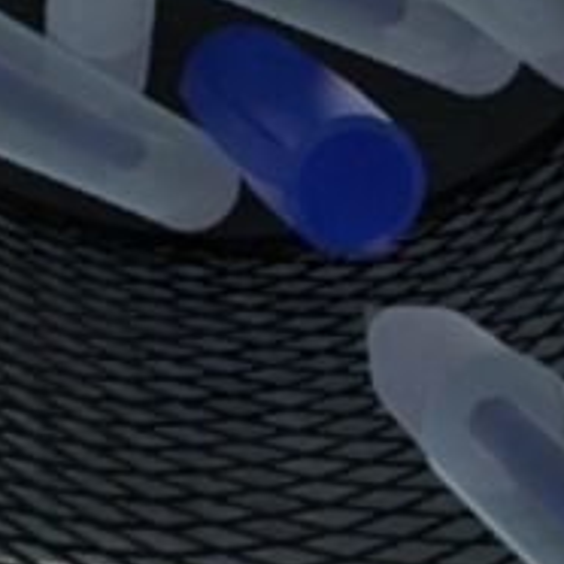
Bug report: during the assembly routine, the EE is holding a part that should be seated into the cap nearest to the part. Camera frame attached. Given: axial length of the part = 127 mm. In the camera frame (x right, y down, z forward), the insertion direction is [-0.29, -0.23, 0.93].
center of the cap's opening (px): (355, 186)
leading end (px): (368, 310)
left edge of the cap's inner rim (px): (296, 190)
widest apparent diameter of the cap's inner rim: 118 px
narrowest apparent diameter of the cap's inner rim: 112 px
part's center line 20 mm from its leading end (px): (467, 399)
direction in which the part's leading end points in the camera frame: [-0.31, -0.21, 0.93]
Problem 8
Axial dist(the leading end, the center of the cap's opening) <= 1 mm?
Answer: no
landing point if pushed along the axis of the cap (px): (273, 208)
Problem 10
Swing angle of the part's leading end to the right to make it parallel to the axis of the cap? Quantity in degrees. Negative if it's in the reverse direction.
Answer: 1
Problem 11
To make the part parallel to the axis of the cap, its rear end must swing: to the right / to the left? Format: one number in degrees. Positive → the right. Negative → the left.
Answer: -1
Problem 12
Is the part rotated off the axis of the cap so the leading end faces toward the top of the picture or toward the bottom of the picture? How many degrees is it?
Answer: 1° down
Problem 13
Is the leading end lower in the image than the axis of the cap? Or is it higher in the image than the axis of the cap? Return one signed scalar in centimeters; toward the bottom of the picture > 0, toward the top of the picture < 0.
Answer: 0.11
